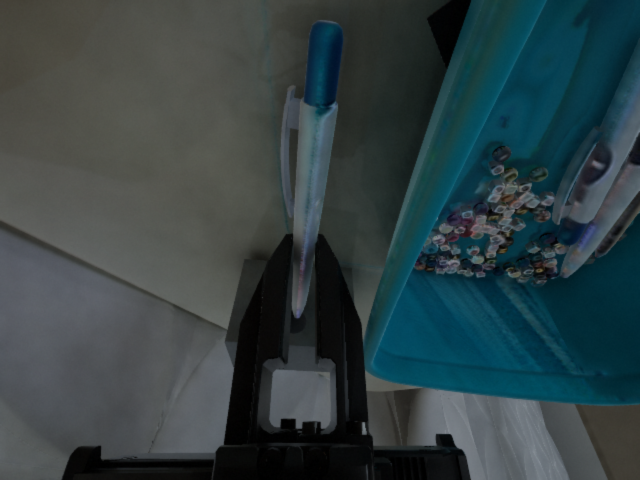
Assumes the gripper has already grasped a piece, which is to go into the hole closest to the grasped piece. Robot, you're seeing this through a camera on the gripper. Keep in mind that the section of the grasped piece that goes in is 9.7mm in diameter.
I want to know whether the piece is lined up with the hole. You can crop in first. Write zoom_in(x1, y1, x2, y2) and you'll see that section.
zoom_in(240, 270, 340, 370)
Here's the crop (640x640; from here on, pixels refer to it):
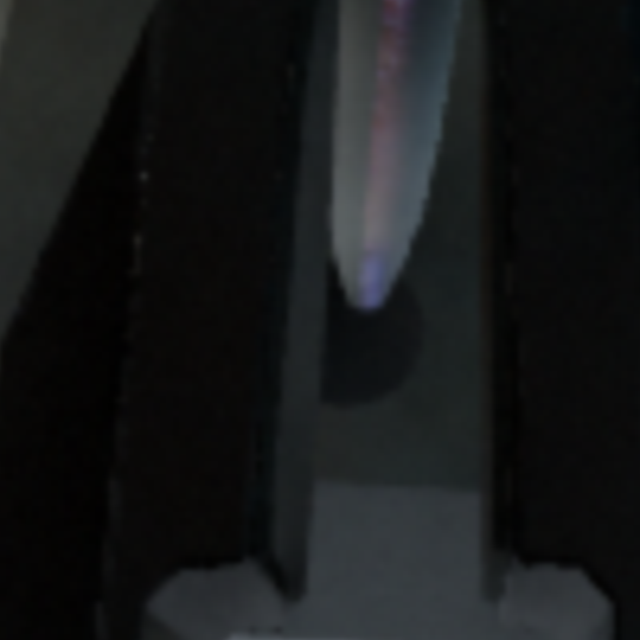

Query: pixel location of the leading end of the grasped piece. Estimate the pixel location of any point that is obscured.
[365, 294]

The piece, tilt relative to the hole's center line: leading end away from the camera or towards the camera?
Towards

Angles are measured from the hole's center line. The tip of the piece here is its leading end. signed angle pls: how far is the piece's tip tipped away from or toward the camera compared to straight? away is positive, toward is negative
-3°

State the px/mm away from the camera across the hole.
10.1

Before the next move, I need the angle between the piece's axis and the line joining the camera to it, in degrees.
29 degrees

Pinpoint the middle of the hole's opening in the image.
[345, 329]

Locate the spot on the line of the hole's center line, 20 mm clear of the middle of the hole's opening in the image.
[357, 228]

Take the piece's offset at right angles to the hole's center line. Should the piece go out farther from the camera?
No

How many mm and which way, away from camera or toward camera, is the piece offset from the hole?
2.7 mm away from the camera.

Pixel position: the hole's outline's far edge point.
[354, 257]

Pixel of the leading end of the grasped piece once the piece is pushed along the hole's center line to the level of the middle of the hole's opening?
[364, 304]

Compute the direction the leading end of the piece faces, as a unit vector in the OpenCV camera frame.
[-0.11, 0.70, 0.71]

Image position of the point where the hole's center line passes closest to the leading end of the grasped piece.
[346, 319]

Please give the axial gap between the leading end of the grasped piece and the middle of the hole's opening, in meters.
0.0022 m

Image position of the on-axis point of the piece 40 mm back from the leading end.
[392, 38]

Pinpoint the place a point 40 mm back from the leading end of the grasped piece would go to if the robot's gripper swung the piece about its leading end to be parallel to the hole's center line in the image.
[396, 63]

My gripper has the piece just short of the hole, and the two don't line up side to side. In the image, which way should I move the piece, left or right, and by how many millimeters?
Left, 1.5 mm
